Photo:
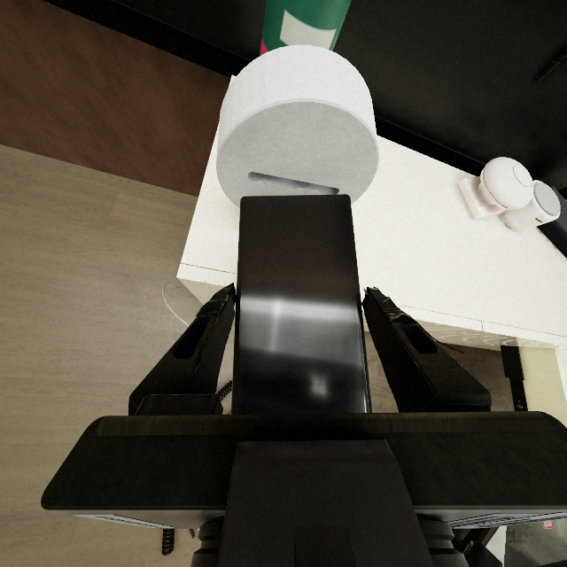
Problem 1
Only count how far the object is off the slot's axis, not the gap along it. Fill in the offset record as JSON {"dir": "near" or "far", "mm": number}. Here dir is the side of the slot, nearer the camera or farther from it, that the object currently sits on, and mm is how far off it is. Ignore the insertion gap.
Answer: {"dir": "near", "mm": 17.9}

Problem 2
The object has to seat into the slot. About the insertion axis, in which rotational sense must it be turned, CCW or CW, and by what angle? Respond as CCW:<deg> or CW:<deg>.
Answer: CW:16

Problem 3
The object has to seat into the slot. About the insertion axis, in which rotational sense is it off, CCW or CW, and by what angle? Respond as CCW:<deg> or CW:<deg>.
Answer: CCW:16
